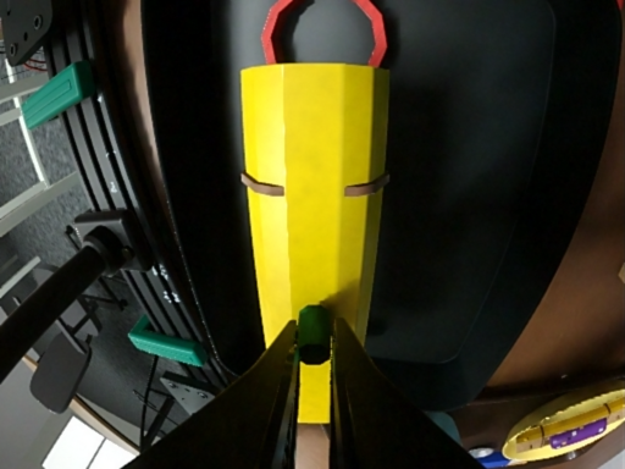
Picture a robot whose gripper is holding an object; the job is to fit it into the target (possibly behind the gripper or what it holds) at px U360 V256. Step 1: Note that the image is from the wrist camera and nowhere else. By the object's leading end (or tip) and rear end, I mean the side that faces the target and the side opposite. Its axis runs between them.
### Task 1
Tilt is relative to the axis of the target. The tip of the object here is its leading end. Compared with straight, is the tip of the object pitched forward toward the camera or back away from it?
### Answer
The tip is pitched back away from the camera.

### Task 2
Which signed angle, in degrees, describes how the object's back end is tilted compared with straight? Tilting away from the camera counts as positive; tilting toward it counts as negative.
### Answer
-7°

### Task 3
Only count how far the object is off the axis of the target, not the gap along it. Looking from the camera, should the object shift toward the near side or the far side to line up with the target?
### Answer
Near side

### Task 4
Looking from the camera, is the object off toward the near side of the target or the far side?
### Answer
Far side

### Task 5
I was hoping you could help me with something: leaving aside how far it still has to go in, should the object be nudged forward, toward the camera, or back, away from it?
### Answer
forward

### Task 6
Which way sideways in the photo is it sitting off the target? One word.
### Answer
left

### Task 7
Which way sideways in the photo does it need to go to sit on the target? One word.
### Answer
right

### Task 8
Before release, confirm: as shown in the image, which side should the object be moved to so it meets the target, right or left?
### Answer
Right

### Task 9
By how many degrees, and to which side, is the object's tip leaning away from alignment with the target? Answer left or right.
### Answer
11 degrees, left

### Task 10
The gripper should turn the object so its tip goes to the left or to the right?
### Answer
So the tip goes to the right.
